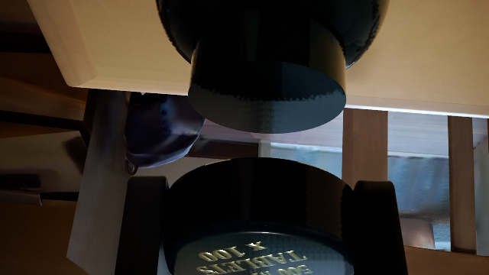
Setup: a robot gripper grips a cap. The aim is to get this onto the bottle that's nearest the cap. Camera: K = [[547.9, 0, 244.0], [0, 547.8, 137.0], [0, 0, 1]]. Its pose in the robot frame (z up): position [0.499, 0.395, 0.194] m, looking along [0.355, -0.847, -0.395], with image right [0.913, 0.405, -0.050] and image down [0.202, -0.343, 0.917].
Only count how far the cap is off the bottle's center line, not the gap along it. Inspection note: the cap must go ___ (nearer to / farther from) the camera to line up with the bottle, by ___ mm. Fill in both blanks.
Nearer to, 17.2 mm

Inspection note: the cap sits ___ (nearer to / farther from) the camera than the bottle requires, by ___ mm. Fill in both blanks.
Farther from, 17.2 mm

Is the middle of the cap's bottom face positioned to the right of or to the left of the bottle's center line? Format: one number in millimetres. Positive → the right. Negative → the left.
-0.2

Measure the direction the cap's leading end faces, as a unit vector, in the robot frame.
[0.07, -0.17, -0.98]

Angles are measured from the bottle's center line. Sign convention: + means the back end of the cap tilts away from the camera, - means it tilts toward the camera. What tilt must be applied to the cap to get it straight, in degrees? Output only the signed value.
+10.4

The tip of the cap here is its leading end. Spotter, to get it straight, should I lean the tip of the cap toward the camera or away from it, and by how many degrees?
Toward the camera, 10.4°

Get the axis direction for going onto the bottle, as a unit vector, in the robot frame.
[0.00, 0.00, -1.00]

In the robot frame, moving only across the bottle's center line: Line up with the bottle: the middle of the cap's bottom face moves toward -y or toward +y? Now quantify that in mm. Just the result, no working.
+y, 15.7 mm

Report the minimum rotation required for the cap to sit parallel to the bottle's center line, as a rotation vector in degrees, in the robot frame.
[10, 4, 0]

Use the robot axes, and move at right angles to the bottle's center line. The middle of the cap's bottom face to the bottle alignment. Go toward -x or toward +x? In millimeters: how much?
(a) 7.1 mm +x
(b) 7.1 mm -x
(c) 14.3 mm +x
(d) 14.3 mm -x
b

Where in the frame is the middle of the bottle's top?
(266, 102)

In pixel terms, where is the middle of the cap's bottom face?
(261, 205)

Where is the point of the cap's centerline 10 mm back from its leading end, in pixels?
(260, 250)

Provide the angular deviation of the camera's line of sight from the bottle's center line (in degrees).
62.9°

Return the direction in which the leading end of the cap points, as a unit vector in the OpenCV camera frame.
[0.05, -0.83, 0.55]

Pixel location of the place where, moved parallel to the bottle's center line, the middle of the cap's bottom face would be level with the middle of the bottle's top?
(264, 137)
